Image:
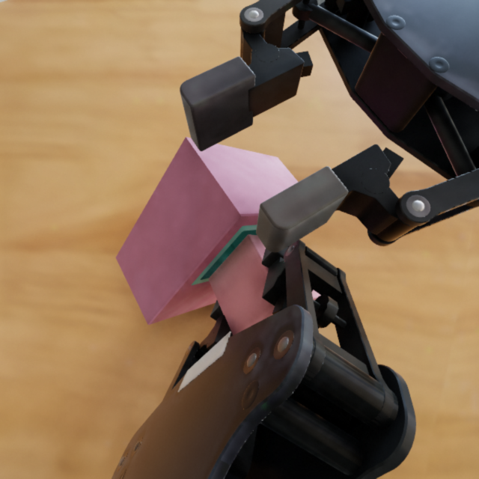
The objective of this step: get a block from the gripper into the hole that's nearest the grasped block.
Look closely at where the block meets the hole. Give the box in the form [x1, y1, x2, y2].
[150, 190, 340, 380]
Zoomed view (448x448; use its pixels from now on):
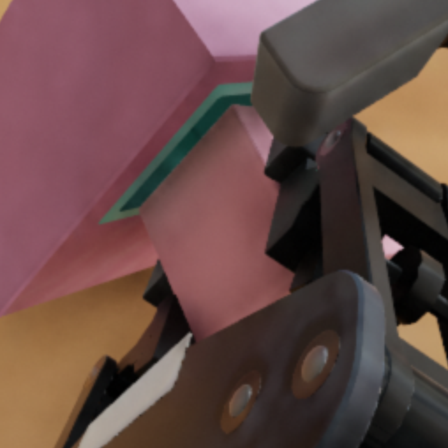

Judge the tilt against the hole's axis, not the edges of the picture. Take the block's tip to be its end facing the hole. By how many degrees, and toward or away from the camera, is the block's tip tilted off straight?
9 degrees, away from the camera.

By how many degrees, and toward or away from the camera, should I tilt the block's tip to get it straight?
9 degrees, toward the camera.

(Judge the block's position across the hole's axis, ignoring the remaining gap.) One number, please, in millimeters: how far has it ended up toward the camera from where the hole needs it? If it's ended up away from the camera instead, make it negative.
-2 mm

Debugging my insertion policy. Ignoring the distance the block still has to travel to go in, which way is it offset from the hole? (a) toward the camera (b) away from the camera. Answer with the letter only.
b
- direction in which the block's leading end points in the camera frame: [-0.41, -0.77, 0.49]
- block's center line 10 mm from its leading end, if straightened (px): [271, 204]
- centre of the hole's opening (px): [225, 147]
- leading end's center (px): [241, 160]

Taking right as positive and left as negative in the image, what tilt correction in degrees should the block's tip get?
-6°

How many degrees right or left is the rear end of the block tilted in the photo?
6° left.
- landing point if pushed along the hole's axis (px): [232, 147]
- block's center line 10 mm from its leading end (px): [265, 205]
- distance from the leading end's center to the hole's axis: 3 mm
